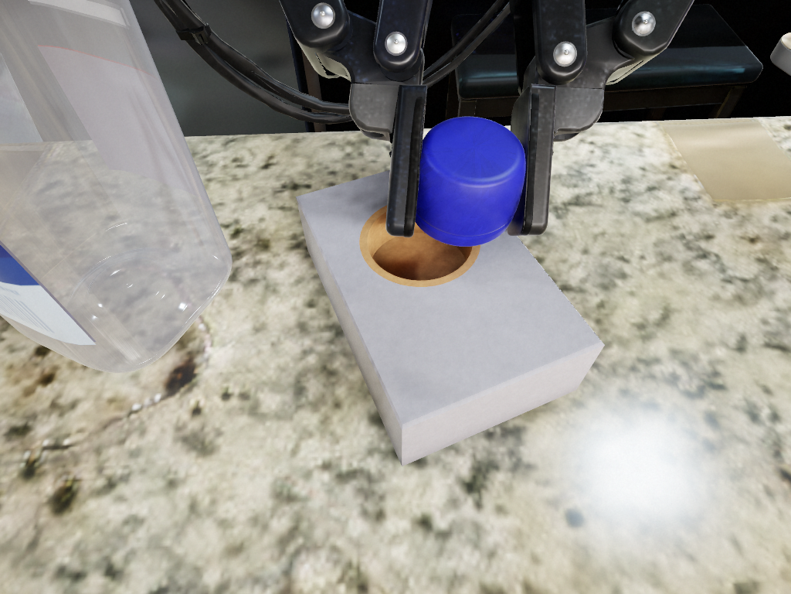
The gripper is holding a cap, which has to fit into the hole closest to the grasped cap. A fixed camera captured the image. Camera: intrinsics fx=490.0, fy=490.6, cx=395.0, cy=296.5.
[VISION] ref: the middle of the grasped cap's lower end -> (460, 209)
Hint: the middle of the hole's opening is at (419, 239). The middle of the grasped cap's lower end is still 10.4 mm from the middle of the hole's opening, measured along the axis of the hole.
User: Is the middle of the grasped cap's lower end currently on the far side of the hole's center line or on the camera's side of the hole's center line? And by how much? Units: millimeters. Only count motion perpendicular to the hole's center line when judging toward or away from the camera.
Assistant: 4 mm to the far side

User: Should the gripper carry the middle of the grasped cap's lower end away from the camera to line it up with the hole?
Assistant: no

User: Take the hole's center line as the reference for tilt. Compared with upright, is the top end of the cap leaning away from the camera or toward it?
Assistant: toward

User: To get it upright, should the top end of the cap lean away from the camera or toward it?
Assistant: away
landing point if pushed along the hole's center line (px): (457, 233)
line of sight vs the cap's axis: 41.9°
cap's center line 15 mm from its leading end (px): (467, 172)
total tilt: 6.1°
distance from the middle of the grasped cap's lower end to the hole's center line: 12 mm
